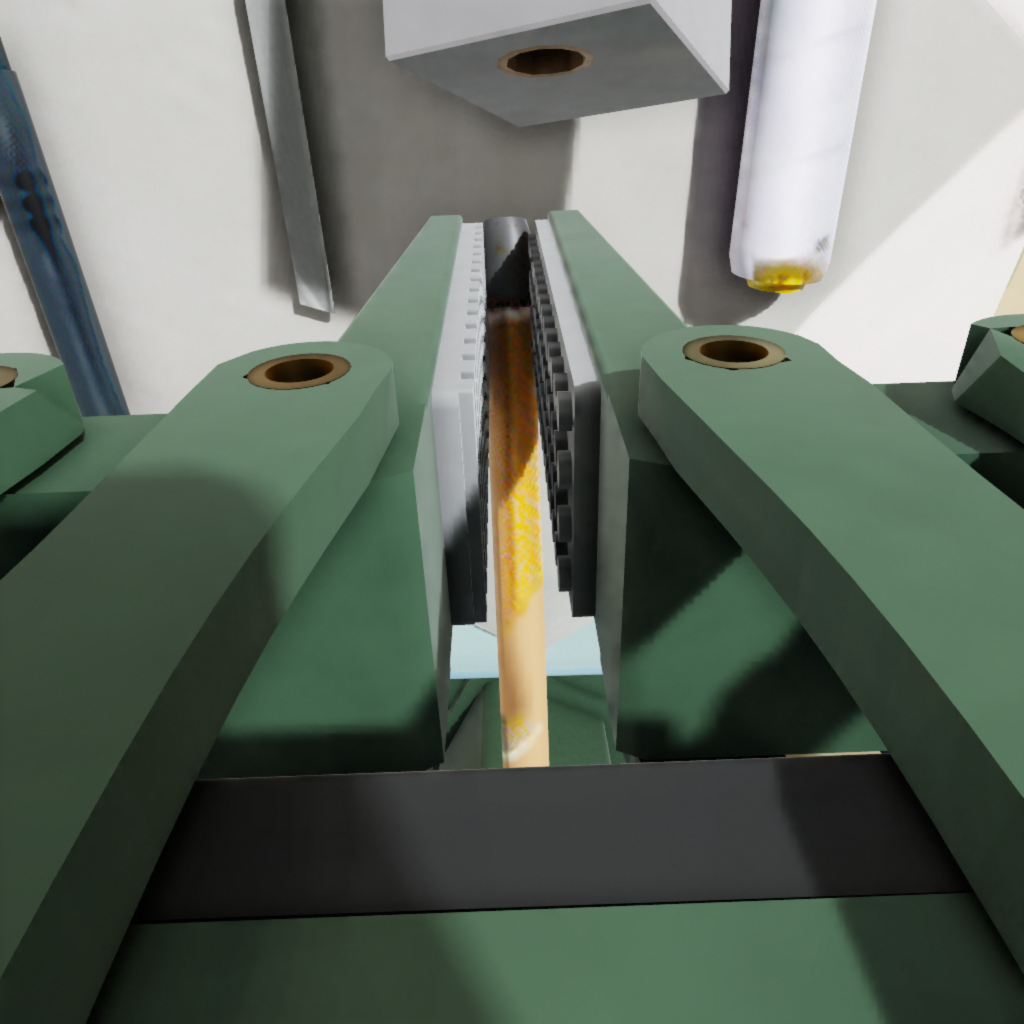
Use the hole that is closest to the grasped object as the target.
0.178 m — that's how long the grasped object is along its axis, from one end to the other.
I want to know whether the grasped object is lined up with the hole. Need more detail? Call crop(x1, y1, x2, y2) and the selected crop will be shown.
crop(290, 0, 740, 450)
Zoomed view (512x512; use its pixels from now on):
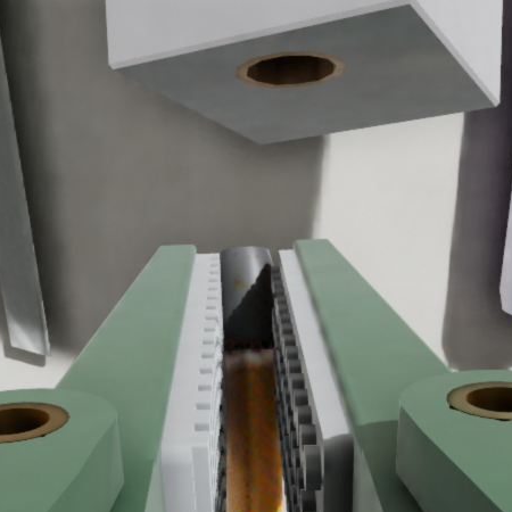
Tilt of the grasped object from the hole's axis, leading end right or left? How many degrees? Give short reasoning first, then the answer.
Leading end at [244, 250]
20 mm back along its center line: [250, 403]
If it were straight, that would be at [248, 403]
The difference has a component of 2.0 px right
At about 7.27 px/mm, that's 2.0 / 7.27 = 0.3 mm
Its back end leans asin(0.3 / 20) = 1° that way, so its leading end points left
Final answer: 1° left
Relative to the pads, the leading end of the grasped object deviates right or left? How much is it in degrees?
0°
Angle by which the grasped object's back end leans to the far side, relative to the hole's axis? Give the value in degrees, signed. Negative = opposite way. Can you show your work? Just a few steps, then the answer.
If it were straight, the grasped object would be seen about 82° from end-on
It's seen about 81° from end-on
Its back end leans 82 - 81 = 1° to the near side, so its leading end points to the far side
Final answer: -1
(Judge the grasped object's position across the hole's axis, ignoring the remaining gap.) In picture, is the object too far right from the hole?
No
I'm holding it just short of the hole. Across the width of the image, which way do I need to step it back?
To the right.
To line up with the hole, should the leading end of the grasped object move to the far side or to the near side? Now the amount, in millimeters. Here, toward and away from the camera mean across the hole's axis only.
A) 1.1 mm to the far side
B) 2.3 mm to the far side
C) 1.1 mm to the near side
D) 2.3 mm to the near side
D
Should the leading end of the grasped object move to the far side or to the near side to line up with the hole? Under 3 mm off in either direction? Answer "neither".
neither
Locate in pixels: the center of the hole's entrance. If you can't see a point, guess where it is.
[291, 70]
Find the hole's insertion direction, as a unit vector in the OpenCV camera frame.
[-0.02, -0.98, -0.21]
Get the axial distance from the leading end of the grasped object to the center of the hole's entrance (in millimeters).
20.9
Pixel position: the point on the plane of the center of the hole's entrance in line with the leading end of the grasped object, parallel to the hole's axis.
[240, 78]
